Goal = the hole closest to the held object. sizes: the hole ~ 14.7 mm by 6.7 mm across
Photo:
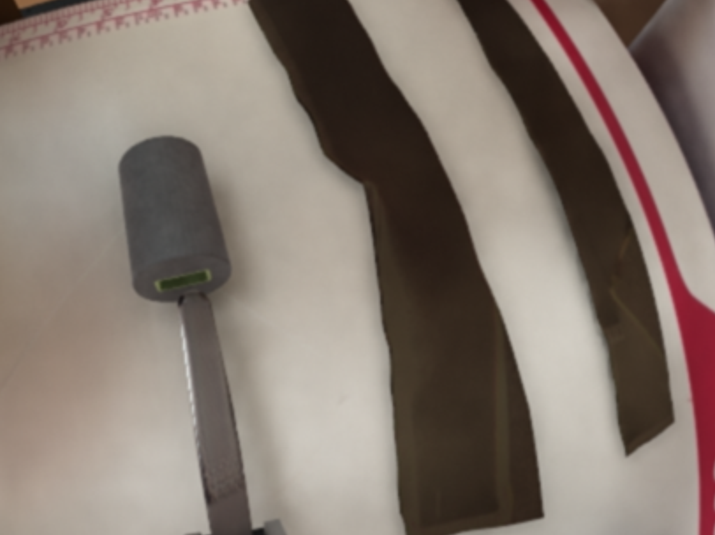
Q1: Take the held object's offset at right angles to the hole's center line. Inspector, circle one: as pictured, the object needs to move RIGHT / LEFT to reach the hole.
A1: Left

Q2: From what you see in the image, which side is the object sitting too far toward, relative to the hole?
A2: The right

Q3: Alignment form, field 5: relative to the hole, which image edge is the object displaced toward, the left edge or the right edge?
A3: Right edge
